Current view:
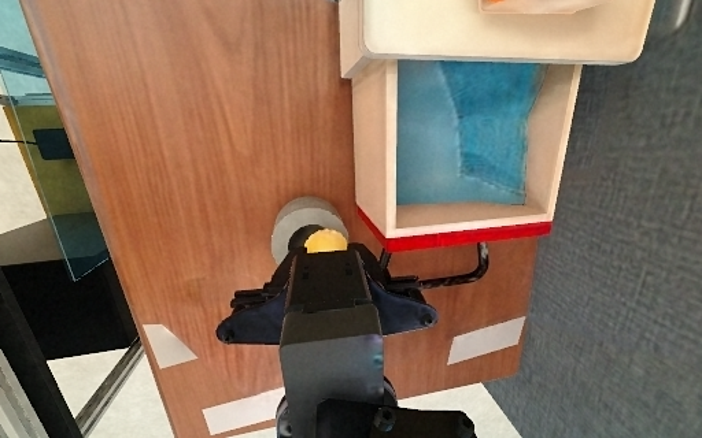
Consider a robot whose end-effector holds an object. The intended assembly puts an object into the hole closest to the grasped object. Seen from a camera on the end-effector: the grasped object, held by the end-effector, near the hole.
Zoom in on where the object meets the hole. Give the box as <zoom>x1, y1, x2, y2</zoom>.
<zoom>250, 180, 390, 320</zoom>
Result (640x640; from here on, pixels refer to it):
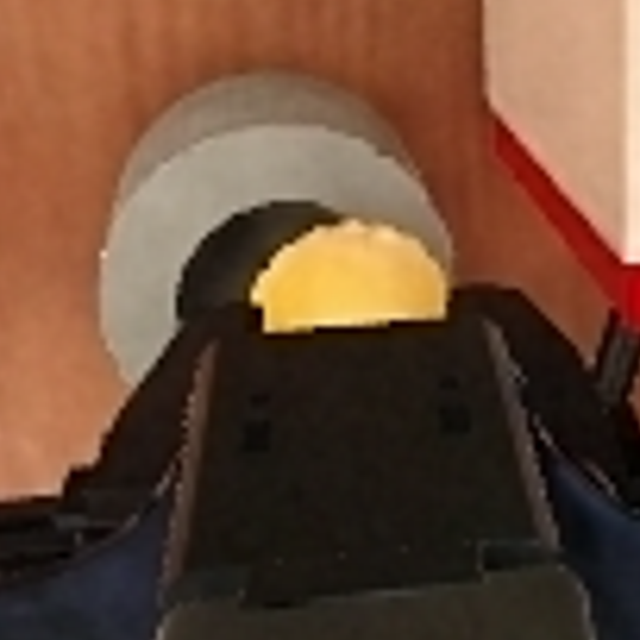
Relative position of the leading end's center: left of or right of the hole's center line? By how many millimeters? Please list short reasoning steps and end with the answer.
Leading end at (349, 305), hole at (281, 296)
Gap along the axis ≈ 2.4 mm
Pushed straight in, it lands at (347, 299)
Its miss has a component of 64.1 px right
Scale that way ≈ 6.3 px/mm
Offset = 64.1 / 6.3 = 10.2 mm
Answer: Right, 10.2 mm
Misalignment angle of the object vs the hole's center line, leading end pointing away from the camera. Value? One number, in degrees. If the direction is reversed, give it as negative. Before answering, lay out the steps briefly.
If it were straight, the object would be seen about 24° from end-on
It's seen about 27° from end-on
Its rear end leans 27 - 24 = 3° away from the camera, so its leading end points towards the camera
Answer: -3
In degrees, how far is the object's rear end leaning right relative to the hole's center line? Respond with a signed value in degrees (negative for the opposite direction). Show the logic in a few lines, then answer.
Leading end at (349, 305)
10 mm back along its center line: (352, 336)
If it were straight, that would be at (355, 331)
The difference has a component of 4.6 px left
At about 6.62 px/mm, that's 4.6 / 6.62 = 0.7 mm
Its rear end leans asin(0.7 / 10) = 4° that way, so its leading end points right
Answer: -4
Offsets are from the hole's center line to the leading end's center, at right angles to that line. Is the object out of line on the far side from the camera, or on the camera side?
On the far side from the camera, 2.8 mm.
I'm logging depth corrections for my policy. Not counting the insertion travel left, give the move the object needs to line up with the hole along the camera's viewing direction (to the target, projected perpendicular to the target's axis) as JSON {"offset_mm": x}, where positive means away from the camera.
{"offset_mm": -2.8}
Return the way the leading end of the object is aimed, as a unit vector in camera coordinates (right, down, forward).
[-0.12, -0.37, 0.92]
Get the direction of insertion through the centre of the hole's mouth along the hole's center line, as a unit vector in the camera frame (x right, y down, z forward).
[-0.18, -0.30, 0.94]
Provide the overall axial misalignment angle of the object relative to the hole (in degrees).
5 deg
